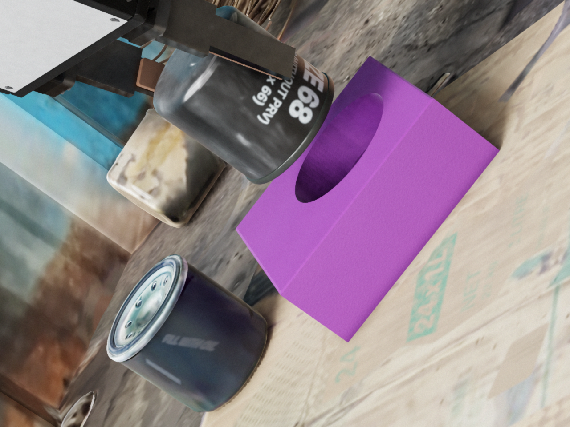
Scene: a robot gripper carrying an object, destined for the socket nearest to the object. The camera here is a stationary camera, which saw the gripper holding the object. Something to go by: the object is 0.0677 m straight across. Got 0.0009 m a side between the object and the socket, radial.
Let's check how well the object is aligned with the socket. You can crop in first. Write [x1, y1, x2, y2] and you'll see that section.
[160, 0, 440, 280]
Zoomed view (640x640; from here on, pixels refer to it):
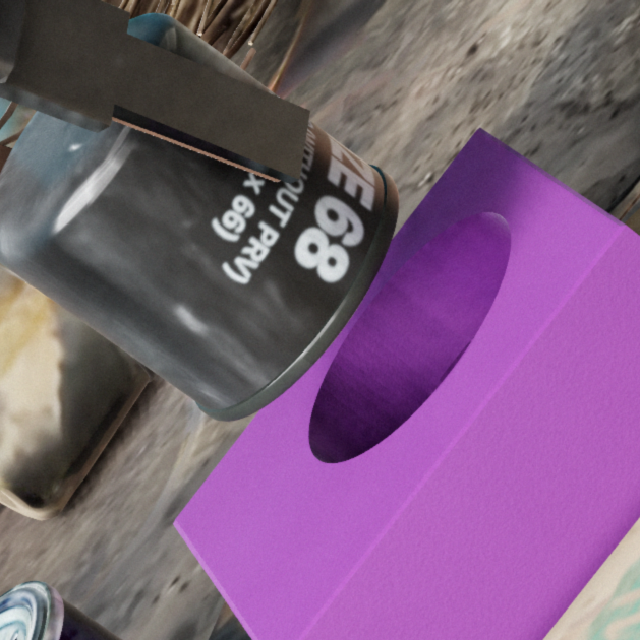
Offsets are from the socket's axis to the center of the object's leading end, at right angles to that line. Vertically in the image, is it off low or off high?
Low
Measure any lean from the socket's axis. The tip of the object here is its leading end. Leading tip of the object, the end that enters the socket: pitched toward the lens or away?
Away
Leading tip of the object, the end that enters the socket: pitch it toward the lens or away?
Toward the lens
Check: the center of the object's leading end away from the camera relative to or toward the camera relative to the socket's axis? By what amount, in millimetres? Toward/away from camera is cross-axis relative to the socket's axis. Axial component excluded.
3.0 mm toward
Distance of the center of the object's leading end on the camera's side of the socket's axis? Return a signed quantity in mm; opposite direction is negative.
3.0
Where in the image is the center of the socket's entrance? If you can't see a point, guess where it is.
(408, 337)
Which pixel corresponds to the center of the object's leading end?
(304, 299)
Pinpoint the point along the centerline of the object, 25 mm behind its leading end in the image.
(219, 237)
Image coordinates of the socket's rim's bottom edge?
(316, 458)
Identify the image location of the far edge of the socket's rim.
(367, 307)
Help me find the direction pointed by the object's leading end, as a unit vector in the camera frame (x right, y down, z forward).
[0.76, 0.54, 0.37]
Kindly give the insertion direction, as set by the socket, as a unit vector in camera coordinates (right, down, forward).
[0.76, 0.55, 0.34]
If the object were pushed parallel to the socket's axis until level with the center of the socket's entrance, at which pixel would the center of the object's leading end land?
(392, 365)
